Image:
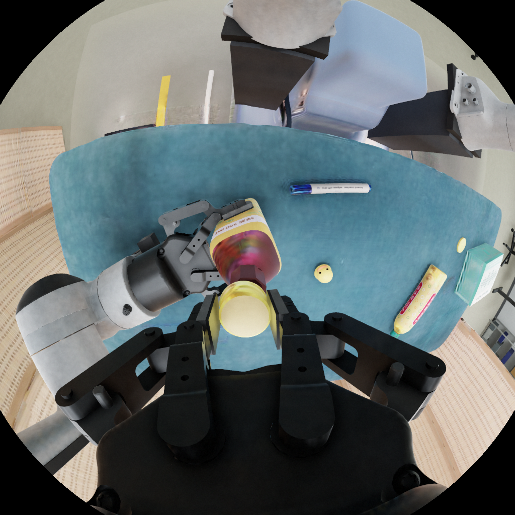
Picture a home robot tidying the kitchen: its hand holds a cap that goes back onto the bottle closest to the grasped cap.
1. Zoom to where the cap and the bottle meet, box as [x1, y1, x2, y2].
[180, 250, 290, 360]
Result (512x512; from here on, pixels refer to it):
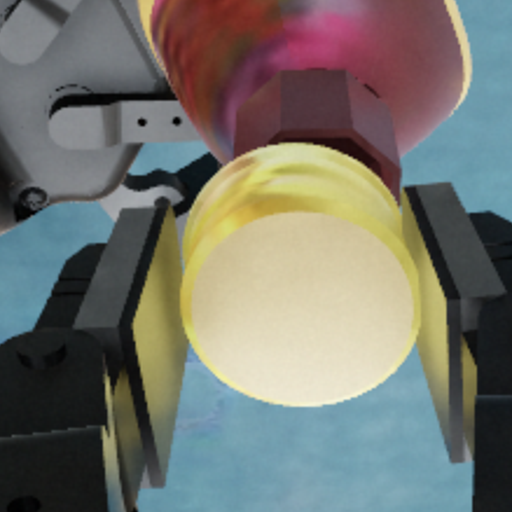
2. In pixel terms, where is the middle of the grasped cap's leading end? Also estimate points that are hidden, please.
[294, 246]
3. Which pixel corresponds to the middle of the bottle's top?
[316, 200]
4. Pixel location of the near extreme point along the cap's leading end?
[288, 140]
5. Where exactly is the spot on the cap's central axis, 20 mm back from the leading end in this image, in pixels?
[297, 303]
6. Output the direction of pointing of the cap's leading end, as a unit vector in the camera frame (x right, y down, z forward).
[-0.08, -0.16, 0.98]
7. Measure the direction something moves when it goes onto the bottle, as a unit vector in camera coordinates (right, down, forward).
[-0.08, -0.44, 0.89]
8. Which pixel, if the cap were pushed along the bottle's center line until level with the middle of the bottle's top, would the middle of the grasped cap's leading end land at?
[293, 216]
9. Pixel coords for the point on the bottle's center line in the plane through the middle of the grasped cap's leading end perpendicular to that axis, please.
[318, 229]
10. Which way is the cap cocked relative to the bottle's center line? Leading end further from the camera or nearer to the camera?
Further
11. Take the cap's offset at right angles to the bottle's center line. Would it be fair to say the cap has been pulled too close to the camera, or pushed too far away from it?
pushed
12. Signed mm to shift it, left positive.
-4 mm
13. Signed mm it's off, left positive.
4 mm
